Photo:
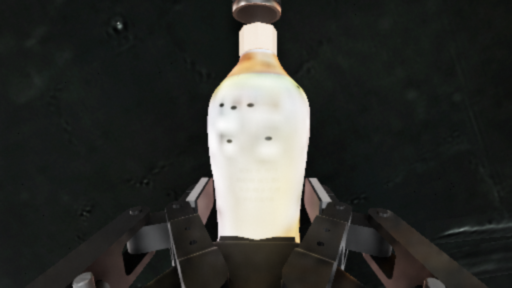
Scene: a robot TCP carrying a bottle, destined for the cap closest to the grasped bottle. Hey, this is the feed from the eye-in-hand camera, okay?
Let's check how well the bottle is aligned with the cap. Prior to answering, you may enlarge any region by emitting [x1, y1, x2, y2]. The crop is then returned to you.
[130, 0, 340, 210]
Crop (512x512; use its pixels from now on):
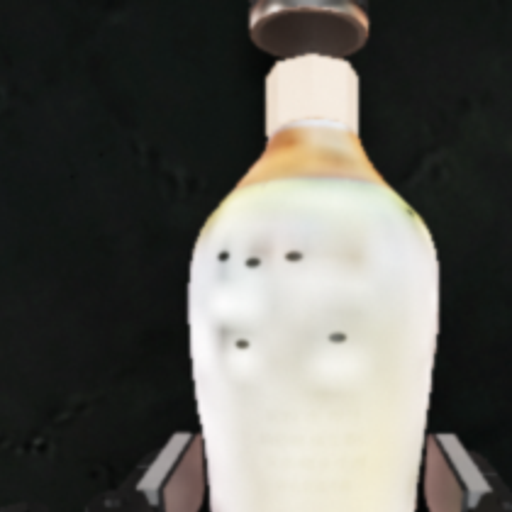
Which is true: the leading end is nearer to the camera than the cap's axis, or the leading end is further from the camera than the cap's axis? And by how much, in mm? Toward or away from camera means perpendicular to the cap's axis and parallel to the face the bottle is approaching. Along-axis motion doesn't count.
further, 4.8 mm
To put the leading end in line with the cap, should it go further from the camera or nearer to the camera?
nearer
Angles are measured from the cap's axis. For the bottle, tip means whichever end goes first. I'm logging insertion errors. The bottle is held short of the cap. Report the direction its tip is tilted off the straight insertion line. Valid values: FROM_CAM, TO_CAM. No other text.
FROM_CAM
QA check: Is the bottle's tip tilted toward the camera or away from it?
The tip is tilted 5° away from the camera.
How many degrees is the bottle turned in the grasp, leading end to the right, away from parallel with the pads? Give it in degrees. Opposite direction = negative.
0
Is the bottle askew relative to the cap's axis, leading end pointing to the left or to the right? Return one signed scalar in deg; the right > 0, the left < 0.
-1
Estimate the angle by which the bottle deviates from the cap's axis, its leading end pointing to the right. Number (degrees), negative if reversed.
-1
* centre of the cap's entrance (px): (309, 36)
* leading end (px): (312, 77)
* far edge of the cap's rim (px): (309, 57)
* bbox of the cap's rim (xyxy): [259, 11, 359, 57]
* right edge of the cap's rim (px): (359, 37)
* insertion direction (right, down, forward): [0.02, -0.99, -0.15]
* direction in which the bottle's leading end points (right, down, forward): [0.00, -1.00, -0.06]
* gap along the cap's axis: 8.4 mm
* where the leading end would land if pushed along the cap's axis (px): (313, 44)
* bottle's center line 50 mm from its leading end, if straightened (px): (309, 262)
